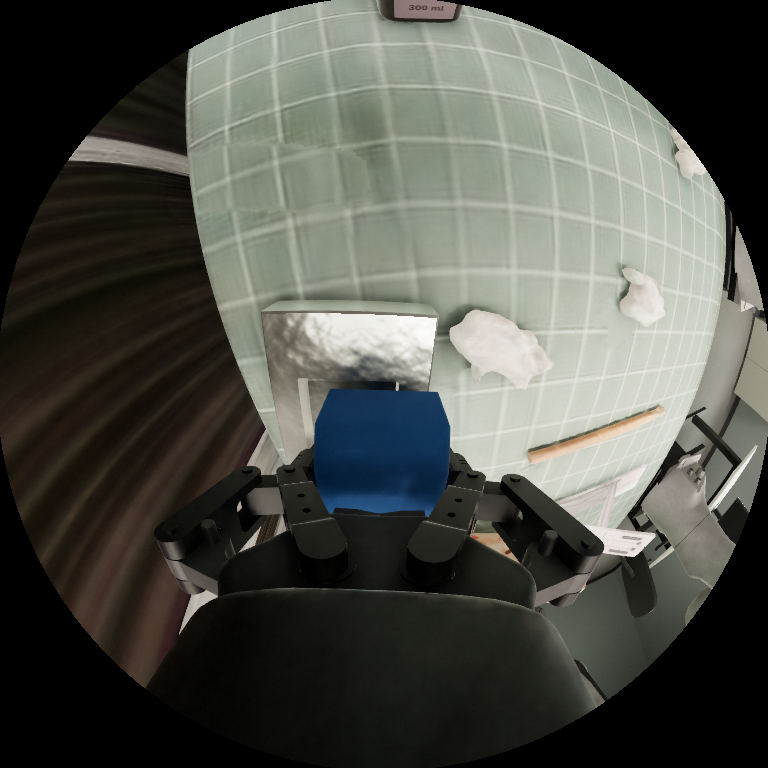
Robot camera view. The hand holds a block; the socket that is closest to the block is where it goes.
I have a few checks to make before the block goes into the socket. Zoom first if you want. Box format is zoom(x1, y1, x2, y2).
zoom(250, 310, 530, 590)
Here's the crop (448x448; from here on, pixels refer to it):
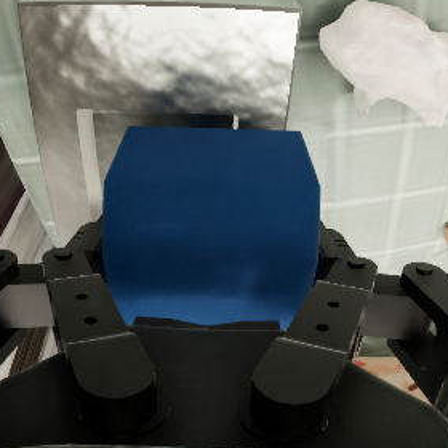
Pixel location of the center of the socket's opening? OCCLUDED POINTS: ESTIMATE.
(157, 178)
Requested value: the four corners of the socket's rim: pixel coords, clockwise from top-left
(75, 108), (238, 115), (227, 235), (93, 228)
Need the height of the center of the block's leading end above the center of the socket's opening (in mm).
19 mm
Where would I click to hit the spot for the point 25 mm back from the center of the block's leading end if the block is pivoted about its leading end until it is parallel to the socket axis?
(212, 246)
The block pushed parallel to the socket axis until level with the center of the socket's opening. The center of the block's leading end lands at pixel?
(212, 171)
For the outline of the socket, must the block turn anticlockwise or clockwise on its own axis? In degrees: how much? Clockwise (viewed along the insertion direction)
clockwise, 1.5°
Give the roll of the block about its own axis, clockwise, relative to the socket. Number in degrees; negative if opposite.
-1.5
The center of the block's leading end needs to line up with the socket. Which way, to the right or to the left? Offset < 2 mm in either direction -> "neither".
left
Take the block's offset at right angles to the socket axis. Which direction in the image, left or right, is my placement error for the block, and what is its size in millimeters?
Right, 24 mm
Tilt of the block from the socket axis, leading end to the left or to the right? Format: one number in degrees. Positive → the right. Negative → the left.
1.6
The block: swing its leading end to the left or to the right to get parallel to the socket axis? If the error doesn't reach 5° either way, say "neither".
neither
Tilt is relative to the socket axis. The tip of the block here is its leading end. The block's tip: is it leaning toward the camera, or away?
away
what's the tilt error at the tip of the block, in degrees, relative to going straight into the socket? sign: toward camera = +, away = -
-3.9°
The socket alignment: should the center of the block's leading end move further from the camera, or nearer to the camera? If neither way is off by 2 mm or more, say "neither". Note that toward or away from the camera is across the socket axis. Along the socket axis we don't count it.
further
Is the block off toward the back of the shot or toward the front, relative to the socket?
Toward the front
